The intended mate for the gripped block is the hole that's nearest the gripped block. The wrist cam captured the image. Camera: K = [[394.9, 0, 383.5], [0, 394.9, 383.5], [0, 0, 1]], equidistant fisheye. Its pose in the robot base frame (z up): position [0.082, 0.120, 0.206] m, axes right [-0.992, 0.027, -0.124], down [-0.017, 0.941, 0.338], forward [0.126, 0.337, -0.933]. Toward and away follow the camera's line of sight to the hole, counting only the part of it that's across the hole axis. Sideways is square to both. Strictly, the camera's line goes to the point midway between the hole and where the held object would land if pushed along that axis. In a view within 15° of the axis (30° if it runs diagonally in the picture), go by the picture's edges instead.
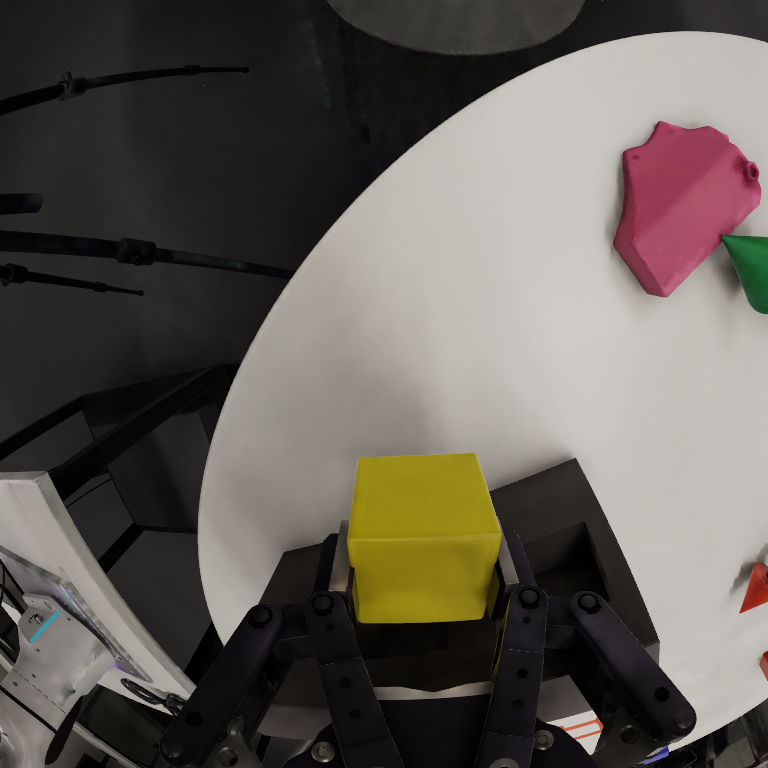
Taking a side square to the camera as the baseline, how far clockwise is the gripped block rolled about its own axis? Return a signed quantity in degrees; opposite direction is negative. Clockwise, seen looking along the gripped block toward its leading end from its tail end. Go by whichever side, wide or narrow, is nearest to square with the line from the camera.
-3.7
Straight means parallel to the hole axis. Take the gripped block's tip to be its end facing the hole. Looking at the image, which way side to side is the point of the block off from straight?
Left
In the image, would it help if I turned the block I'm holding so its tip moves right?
Yes
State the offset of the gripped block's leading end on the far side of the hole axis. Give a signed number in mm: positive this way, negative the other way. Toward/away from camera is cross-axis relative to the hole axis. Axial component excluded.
-13.7
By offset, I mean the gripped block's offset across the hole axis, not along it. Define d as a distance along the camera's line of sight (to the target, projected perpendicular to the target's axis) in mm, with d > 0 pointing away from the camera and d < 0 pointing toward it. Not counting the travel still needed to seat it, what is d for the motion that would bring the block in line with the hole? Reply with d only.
13.7
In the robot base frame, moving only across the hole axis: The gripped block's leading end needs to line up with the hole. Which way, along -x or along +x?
+x
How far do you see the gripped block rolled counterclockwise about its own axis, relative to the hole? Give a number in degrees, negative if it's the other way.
6.2
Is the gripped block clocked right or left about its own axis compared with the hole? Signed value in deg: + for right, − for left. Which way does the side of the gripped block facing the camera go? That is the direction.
6.2
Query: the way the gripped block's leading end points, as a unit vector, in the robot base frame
[0.00, 1.00, -0.06]
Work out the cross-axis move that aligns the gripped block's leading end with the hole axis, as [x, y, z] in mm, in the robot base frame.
[19.2, 9.3, -3.4]
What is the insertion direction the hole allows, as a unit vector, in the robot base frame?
[-0.43, 0.90, 0.00]
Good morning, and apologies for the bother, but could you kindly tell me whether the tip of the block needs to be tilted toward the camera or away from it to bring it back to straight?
Toward
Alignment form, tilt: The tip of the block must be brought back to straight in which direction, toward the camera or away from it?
The tip must be brought back 16.5° toward the camera.
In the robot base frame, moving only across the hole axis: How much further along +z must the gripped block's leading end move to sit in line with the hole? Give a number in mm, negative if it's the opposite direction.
-3.4
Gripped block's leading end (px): (418, 578)
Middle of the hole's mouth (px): (401, 614)
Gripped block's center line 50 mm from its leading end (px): (421, 491)
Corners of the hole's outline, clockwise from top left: (365, 587), (450, 566), (447, 647), (347, 661)
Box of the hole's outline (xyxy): [347, 566, 450, 661]
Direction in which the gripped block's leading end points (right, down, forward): [0.04, 0.92, 0.39]
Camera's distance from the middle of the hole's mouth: 20.6 cm
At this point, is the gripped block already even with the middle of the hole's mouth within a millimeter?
No
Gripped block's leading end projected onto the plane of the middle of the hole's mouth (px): (441, 610)
